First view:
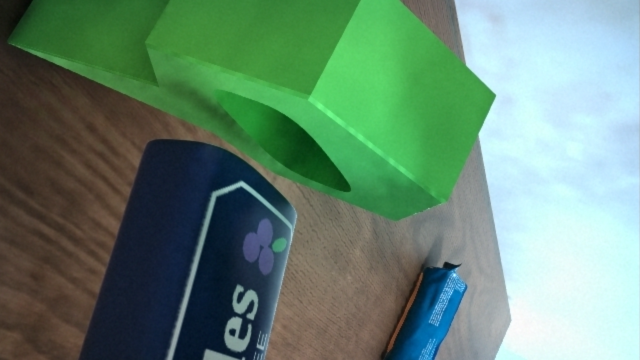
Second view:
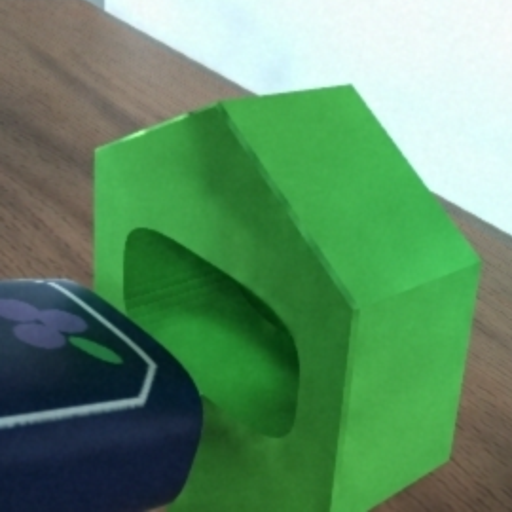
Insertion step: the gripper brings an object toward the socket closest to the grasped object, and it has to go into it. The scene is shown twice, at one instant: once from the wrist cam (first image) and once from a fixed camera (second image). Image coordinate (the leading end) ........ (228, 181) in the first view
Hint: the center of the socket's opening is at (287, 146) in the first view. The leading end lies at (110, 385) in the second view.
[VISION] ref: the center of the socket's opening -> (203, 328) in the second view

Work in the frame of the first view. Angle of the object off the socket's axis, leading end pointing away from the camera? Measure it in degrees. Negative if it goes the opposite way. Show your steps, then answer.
If it were straight, the object would be seen about 82° from end-on
It's seen about 73° from end-on
Its tail end leans 82 - 73 = 9° toward the camera, so its leading end points away from the camera
Answer: 9
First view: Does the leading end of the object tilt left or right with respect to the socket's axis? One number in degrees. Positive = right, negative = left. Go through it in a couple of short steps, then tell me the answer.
Leading end at (228, 181)
30 mm back along its center line: (188, 332)
If it were straight, that would be at (153, 320)
The difference has a component of 36.5 px right
At about 5.4 px/mm, that's 36.5 / 5.4 = 6.8 mm
Its tail end leans asin(6.8 / 30) = 13° that way, so its leading end points left
Answer: -13
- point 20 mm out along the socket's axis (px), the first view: (240, 234)
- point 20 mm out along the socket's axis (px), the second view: (59, 378)
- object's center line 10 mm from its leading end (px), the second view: (36, 395)
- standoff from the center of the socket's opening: 11.8 mm
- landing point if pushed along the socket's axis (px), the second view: (189, 356)
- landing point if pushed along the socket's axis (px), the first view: (256, 130)
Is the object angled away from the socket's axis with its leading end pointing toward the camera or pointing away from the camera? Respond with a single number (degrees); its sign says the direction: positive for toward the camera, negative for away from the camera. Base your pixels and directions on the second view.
-9
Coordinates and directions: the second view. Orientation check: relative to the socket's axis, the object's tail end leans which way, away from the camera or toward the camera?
toward
